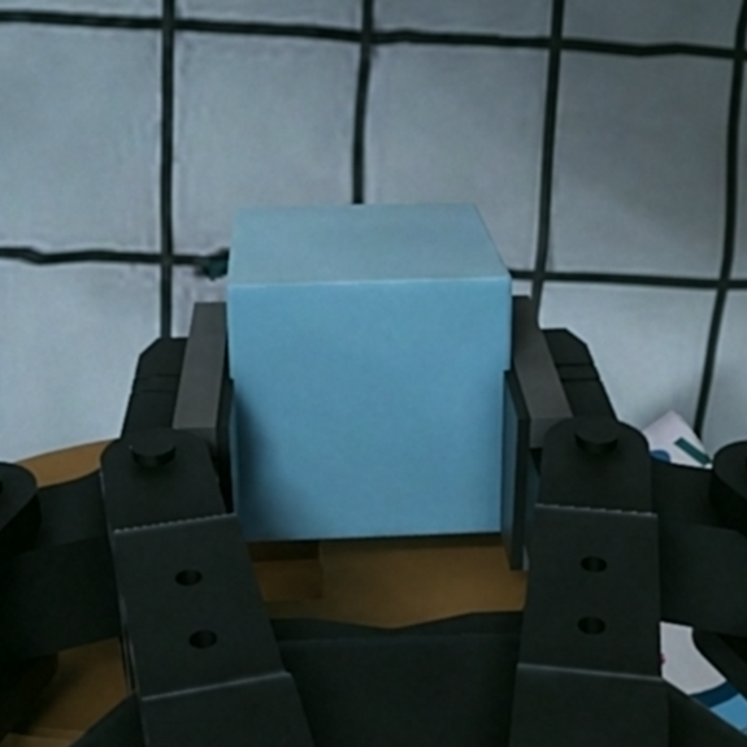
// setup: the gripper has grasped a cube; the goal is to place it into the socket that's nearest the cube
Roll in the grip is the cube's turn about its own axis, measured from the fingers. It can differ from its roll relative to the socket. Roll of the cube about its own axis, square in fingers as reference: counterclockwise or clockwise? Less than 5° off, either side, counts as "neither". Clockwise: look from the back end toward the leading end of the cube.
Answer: neither
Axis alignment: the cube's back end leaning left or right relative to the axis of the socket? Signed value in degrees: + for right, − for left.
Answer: 0.4
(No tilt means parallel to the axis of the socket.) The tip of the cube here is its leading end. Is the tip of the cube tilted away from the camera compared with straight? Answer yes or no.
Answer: yes
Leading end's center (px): x=365, y=477
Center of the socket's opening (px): x=194, y=545
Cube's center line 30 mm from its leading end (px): x=362, y=276
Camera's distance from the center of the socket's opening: 21.0 cm
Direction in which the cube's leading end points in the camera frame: [0.00, 0.94, 0.34]
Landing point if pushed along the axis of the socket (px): x=366, y=540
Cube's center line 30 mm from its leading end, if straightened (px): x=360, y=272
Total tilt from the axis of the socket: 4.0°
